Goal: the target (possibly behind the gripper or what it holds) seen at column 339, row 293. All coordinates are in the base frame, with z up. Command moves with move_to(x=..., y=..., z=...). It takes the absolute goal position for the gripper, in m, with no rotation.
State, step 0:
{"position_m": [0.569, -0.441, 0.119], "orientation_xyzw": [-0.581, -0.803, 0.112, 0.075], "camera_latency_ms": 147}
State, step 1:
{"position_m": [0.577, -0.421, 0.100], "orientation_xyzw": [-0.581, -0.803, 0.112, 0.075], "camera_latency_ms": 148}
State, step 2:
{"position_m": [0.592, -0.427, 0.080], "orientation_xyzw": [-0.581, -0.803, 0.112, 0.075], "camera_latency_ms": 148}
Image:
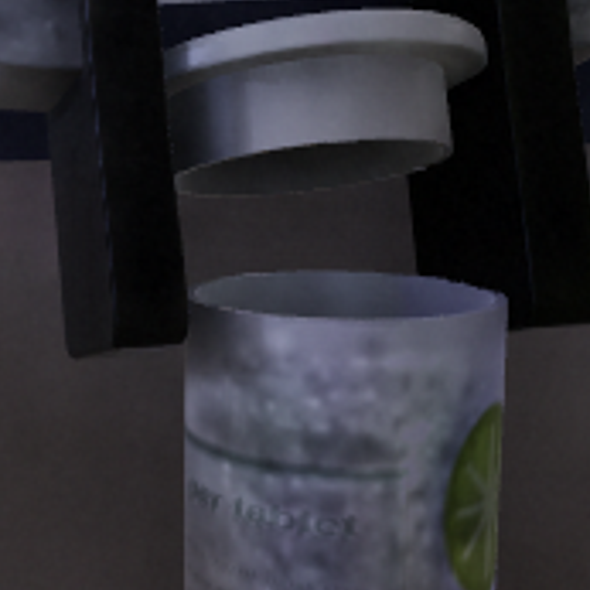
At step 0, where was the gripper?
[0.569, -0.441, 0.119]
